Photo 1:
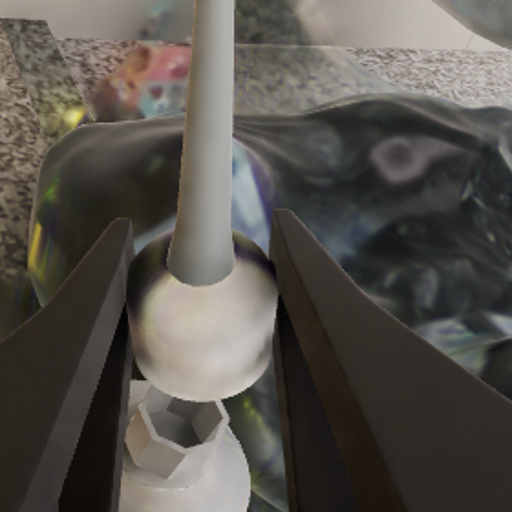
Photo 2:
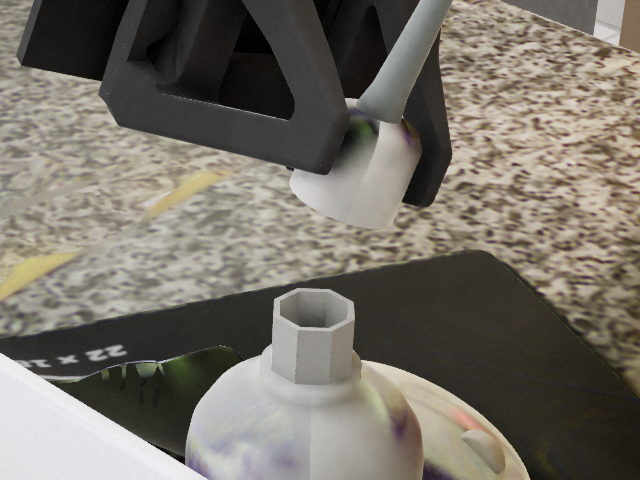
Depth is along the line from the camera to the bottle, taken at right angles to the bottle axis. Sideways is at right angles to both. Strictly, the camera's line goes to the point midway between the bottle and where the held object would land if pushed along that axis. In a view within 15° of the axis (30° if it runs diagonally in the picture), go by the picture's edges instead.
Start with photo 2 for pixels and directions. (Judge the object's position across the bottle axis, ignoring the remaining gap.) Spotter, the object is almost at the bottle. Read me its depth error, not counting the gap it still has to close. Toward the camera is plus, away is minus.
-2.3 mm

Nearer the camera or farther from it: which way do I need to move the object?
Nearer the camera.

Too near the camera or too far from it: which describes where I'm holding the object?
Too far from it.

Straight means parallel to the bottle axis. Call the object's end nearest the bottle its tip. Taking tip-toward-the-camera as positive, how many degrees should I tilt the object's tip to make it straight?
-8 degrees

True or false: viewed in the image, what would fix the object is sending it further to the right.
False

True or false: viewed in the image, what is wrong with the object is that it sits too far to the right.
True

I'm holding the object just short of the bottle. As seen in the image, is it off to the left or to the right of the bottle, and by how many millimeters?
To the right, 4.6 mm

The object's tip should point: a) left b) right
b

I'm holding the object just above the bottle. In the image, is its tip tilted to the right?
No

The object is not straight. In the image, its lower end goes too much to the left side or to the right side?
left
